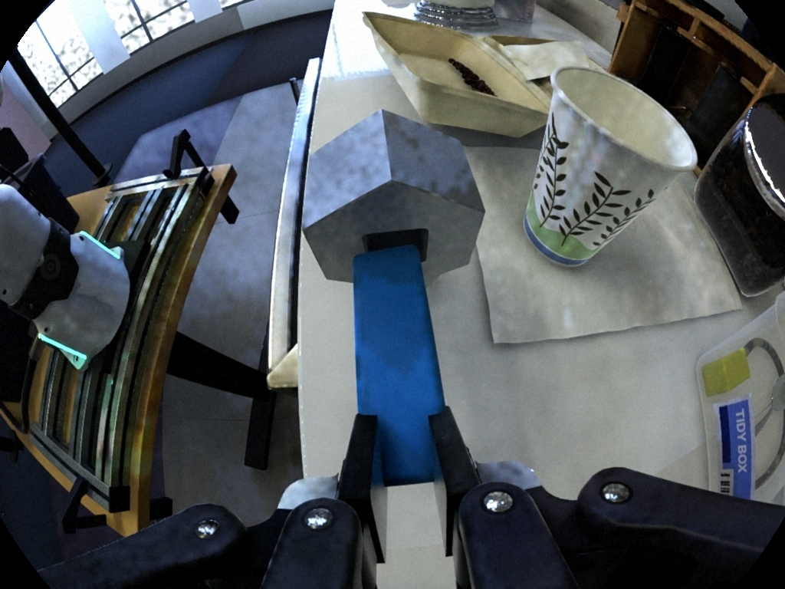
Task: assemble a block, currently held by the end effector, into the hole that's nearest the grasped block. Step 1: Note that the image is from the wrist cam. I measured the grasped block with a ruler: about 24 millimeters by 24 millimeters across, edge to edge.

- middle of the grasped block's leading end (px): (389, 267)
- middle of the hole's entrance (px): (396, 249)
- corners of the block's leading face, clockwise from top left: (351, 252), (416, 241), (421, 280), (366, 289)
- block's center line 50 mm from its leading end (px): (402, 394)
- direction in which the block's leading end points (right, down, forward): [-0.09, -0.82, 0.56]
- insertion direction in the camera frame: [-0.10, -0.90, 0.42]
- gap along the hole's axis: 8.1 mm
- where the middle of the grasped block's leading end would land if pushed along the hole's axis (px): (387, 249)
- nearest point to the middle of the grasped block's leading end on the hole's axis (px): (398, 266)
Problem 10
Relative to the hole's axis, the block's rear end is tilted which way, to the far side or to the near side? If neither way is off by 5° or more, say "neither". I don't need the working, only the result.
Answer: near side
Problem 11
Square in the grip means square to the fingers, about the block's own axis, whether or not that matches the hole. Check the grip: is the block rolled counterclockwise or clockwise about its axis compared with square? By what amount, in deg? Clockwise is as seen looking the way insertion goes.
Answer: counterclockwise, 5°
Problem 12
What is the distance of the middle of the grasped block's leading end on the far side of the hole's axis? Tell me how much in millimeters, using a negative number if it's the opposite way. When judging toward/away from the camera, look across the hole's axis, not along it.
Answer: -0.5
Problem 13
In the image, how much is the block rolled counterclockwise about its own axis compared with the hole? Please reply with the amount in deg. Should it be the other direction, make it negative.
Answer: 5
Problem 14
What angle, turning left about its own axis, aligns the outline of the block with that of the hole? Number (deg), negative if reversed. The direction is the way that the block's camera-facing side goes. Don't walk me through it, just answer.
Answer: -5
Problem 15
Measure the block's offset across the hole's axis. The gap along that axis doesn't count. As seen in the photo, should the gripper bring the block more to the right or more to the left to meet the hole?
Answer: It should bring it more to the right.
